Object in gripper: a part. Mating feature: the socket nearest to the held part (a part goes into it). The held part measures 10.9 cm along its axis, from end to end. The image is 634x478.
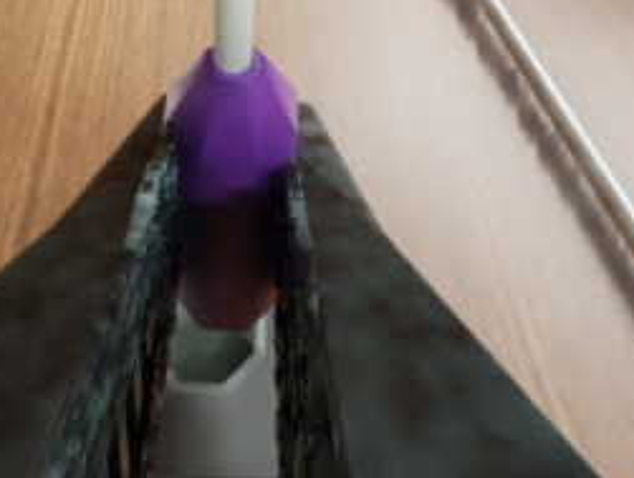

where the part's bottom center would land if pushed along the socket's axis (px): (226, 337)
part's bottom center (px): (228, 282)
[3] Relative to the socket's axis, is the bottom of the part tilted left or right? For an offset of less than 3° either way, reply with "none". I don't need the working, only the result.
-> none
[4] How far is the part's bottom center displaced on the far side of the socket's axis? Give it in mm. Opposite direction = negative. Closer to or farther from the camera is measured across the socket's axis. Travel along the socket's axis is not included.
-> -2
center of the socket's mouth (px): (206, 325)
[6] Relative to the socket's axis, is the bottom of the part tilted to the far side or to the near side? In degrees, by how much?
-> near side, 1°
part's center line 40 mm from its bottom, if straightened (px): (232, 103)
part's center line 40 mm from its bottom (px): (231, 96)
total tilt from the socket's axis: 1°
